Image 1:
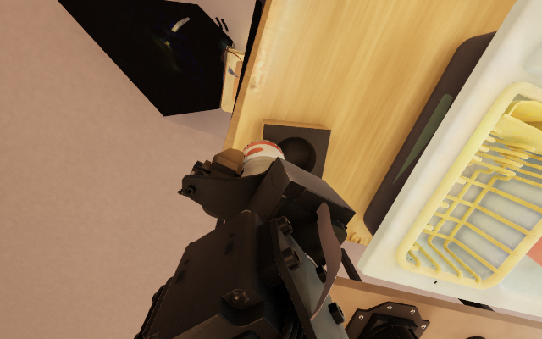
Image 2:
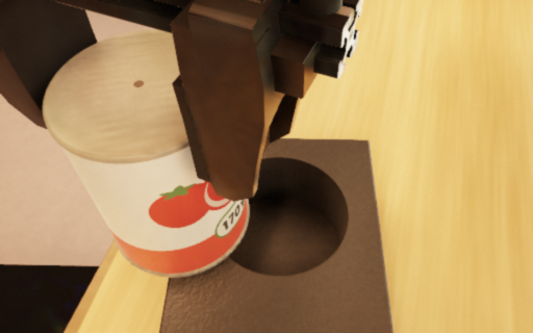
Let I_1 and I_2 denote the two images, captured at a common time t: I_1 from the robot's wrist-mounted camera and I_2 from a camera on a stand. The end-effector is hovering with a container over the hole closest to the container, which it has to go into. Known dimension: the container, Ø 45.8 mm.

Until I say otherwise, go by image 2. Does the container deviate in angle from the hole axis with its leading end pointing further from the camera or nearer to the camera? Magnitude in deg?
nearer, 1°

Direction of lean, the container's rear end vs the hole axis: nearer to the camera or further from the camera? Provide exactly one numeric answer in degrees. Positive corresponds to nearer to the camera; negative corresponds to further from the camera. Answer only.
-1

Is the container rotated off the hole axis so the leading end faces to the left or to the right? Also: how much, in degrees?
right, 1°
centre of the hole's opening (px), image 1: (293, 159)
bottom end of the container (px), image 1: (262, 161)
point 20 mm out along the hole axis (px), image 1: (297, 166)
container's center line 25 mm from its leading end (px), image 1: (262, 170)
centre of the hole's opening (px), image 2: (278, 211)
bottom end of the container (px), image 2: (182, 215)
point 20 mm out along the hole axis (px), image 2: (279, 177)
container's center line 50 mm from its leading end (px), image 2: (147, 110)
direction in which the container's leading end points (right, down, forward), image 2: [0.04, 0.62, 0.78]
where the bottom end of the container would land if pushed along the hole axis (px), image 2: (183, 218)
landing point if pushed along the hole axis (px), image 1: (262, 160)
